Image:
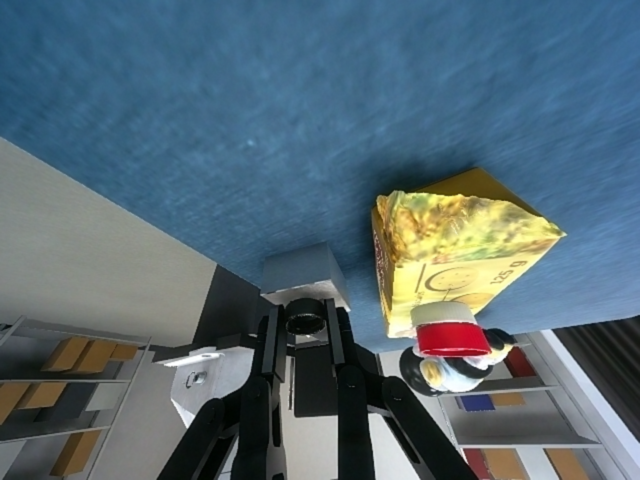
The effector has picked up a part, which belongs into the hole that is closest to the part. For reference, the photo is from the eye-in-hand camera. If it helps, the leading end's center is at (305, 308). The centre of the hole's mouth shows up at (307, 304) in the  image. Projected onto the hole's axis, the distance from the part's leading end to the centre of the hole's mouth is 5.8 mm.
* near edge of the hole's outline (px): (307, 296)
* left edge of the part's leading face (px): (284, 309)
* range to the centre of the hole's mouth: 14.5 cm
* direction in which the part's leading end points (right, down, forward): [-0.08, -0.63, 0.77]
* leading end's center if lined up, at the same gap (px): (308, 312)
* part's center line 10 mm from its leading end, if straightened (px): (305, 324)
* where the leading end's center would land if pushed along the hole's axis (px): (304, 299)

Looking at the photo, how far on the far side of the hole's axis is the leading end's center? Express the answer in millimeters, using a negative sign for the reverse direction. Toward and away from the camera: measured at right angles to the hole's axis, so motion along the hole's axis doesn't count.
-8.5

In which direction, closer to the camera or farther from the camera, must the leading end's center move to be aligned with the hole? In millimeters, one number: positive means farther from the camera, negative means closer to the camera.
+8.5

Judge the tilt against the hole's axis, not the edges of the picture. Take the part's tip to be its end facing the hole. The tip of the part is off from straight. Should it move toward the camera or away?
toward

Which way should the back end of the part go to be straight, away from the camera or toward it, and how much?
Away from the camera, 11.8 degrees.
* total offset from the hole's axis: 8.8 mm
